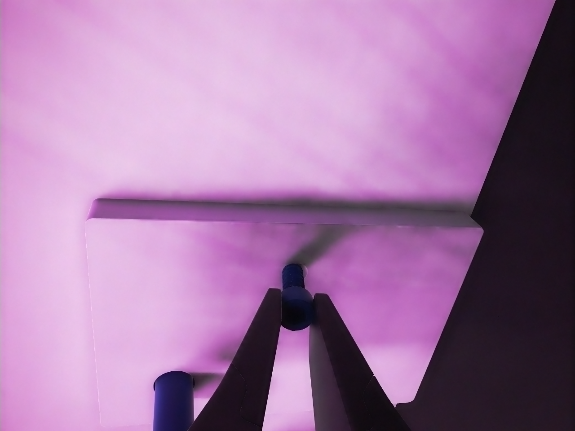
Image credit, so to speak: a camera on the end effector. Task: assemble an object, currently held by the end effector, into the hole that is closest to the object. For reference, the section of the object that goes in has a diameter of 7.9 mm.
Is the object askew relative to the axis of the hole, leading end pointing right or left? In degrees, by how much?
Right, 7 degrees
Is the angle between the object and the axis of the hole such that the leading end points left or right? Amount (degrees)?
Right, 7 degrees
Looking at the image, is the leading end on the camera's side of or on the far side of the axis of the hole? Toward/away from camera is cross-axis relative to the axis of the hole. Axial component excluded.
Camera's side
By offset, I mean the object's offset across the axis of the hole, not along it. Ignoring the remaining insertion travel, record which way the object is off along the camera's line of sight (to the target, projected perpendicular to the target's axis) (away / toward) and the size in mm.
Toward, 3.3 mm
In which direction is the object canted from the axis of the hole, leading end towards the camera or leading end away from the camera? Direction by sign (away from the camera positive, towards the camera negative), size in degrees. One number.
11
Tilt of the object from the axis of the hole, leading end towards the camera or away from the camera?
Away
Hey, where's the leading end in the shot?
[292, 272]
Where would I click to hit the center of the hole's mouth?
[296, 273]
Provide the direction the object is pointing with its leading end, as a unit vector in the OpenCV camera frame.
[-0.03, -0.38, 0.92]
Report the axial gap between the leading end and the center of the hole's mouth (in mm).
2.5 mm
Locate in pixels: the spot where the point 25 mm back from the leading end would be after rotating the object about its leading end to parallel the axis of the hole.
[308, 317]
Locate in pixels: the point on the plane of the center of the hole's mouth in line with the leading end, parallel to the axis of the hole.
[291, 268]
